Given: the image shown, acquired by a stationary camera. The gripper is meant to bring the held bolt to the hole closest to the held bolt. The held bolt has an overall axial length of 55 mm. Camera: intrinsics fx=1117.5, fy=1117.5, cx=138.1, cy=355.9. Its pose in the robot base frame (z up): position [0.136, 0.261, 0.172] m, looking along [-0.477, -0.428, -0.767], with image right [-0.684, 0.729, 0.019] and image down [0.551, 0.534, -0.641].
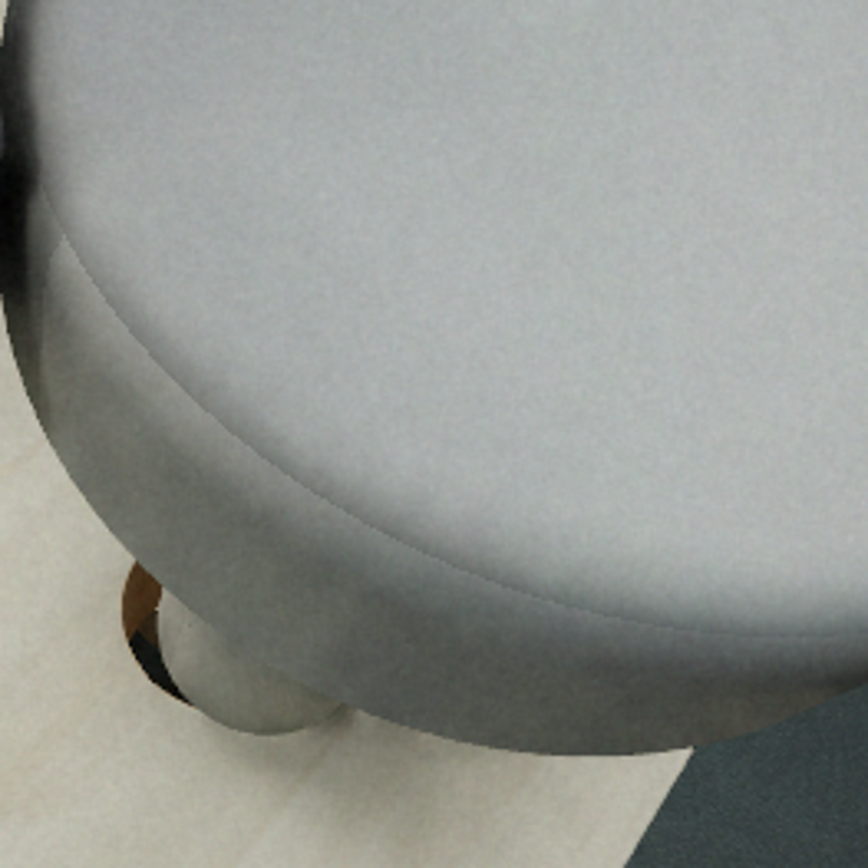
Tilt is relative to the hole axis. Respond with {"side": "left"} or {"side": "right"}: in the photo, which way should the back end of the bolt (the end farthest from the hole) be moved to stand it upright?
{"side": "left"}

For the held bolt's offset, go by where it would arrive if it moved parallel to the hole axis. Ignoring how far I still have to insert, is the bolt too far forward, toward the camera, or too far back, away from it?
It's too far forward.

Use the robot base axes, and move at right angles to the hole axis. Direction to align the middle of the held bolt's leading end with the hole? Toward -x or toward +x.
-x

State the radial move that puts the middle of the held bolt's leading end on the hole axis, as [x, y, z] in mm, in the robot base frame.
[-1.1, -3.2, 0.0]

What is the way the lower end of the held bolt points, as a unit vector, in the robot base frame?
[-0.08, -0.16, -0.98]

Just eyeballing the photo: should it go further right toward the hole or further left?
It should go further left.

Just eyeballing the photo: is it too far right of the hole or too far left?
It's too far right.

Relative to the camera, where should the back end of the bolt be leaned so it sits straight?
Away from the camera

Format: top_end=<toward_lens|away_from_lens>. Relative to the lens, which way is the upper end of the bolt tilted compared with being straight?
top_end=toward_lens
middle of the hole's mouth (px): (230, 609)
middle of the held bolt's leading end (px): (259, 630)
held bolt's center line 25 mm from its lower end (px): (345, 485)
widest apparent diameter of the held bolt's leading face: 213 px
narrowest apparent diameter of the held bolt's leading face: 196 px
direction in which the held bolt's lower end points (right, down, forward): [-0.08, 0.50, 0.86]
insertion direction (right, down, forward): [-0.02, 0.64, 0.77]
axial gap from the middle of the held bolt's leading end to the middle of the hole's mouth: 3 mm
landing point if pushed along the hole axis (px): (255, 647)
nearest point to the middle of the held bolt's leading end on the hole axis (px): (233, 591)
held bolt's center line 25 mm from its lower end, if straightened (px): (307, 415)
